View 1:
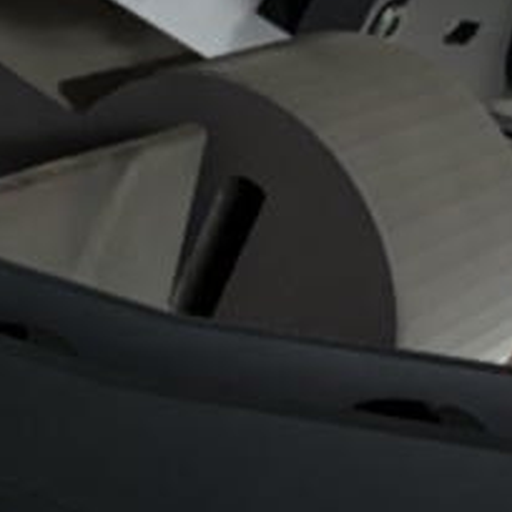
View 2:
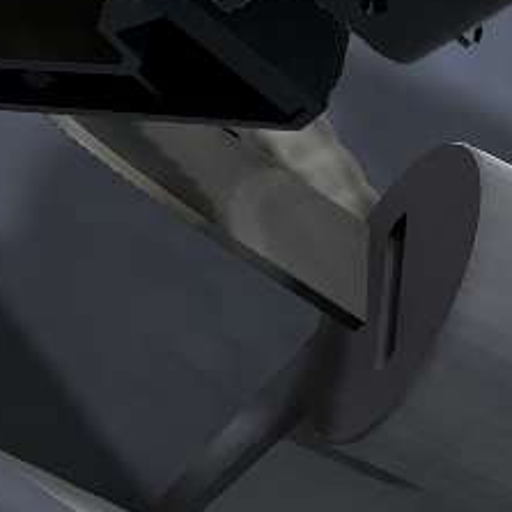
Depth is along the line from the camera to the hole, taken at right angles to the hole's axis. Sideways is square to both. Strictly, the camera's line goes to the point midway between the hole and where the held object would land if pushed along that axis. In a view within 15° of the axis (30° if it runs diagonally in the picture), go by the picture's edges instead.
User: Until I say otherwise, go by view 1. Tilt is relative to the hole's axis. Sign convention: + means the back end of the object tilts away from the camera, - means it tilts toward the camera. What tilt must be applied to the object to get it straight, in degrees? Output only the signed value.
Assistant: +4
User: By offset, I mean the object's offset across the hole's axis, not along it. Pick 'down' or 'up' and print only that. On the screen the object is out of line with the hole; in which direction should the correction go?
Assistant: down
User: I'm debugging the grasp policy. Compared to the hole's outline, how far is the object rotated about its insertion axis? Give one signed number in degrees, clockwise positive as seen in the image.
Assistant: -13°
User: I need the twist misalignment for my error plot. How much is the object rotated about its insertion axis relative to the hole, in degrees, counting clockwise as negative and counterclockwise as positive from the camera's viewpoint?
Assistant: 13°
